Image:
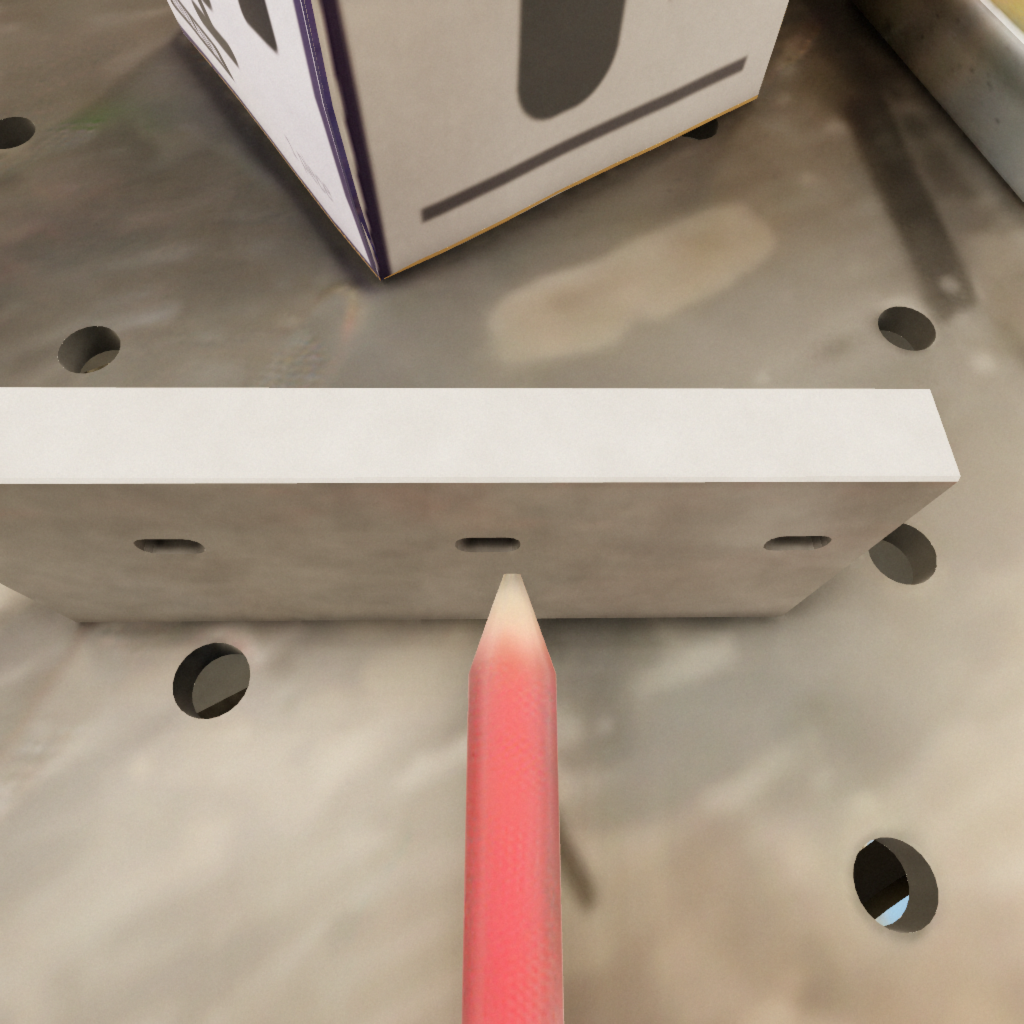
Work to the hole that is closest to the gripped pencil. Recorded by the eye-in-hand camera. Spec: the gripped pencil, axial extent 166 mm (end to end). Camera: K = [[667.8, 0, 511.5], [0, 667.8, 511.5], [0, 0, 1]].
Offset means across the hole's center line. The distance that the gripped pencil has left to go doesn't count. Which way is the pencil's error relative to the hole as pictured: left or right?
Right
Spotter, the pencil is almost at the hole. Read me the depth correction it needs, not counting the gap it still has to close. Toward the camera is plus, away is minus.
-4.7 mm
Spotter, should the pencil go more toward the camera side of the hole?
No
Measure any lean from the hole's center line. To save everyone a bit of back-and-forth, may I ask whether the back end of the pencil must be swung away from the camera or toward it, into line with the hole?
Toward
